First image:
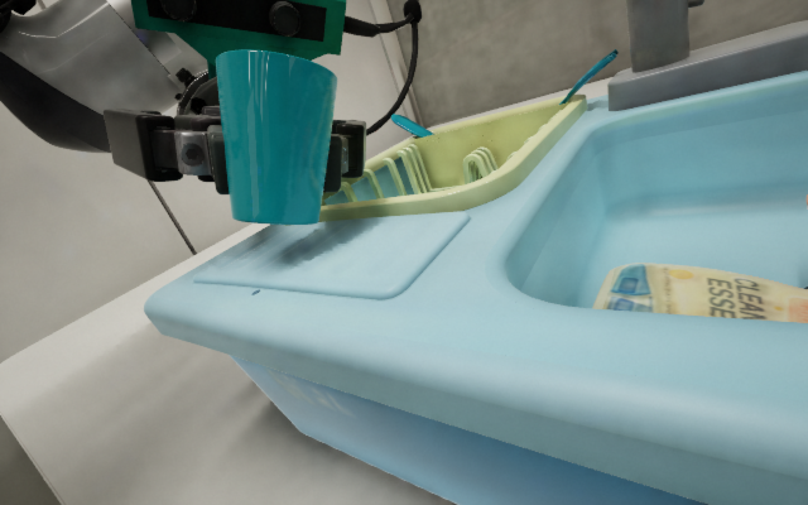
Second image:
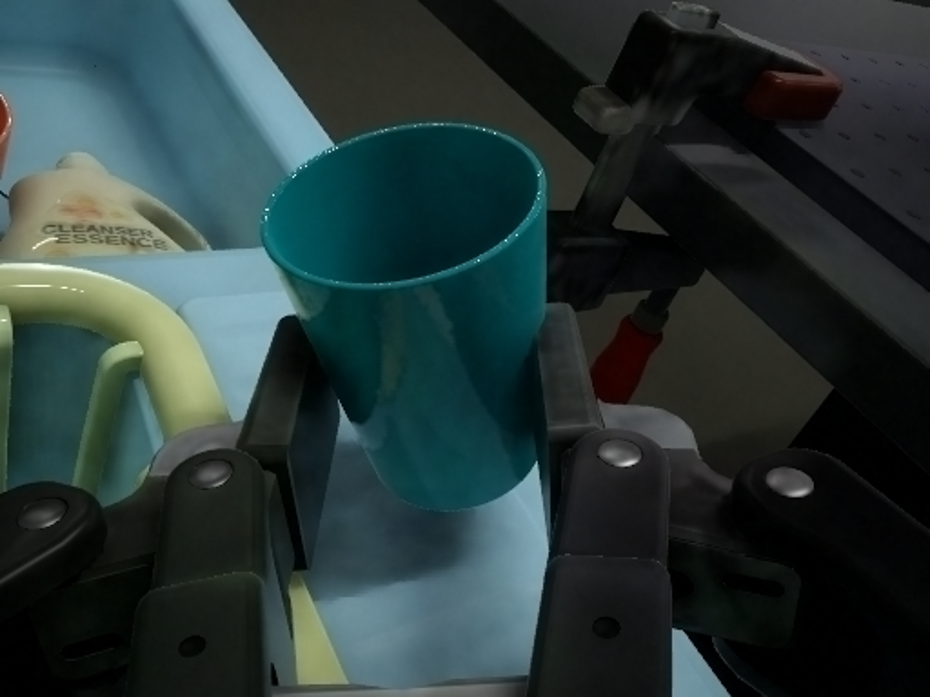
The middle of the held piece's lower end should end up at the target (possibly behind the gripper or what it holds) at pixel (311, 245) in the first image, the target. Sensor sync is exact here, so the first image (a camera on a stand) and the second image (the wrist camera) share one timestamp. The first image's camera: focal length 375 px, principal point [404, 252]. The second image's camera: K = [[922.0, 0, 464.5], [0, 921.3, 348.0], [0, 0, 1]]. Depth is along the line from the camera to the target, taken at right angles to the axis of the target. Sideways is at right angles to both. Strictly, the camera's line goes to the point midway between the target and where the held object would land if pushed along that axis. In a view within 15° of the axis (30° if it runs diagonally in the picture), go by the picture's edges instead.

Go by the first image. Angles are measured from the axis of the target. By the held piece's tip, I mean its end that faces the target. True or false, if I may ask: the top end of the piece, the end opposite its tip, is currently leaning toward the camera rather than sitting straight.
False
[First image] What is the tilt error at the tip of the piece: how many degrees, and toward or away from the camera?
6° toward the camera
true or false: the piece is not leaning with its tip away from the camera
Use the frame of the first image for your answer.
true
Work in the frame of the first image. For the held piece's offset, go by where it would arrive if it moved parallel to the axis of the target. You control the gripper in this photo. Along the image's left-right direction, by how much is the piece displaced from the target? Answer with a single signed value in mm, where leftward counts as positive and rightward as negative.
+7.8 mm
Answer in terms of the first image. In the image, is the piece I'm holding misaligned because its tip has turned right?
No
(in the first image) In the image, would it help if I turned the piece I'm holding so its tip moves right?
Yes
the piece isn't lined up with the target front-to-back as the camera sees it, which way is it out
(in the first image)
forward, toward the camera
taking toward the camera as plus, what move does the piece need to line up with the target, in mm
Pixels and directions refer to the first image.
-1.3 mm
